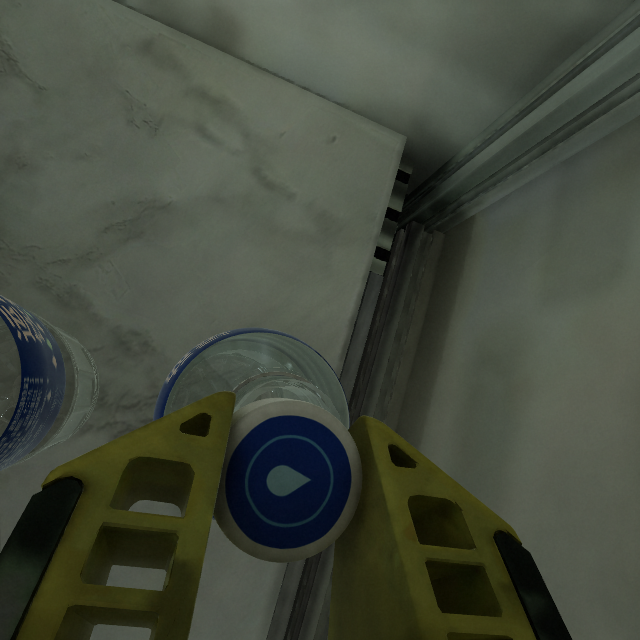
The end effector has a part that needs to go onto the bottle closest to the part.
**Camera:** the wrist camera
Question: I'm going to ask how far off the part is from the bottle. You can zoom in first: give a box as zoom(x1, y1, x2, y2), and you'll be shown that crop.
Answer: zoom(80, 340, 370, 630)
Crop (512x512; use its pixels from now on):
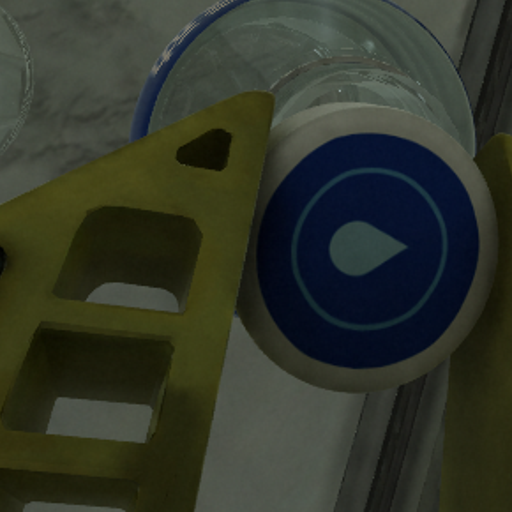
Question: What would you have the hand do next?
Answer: Move the part 3.2 mm right and 6.6 mm up in the image. Then push it straight on.
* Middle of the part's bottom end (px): [345, 227]
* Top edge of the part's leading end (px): [347, 101]
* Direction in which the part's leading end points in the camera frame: [-0.26, 0.14, 0.95]
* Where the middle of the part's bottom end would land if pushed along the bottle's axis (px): [343, 225]
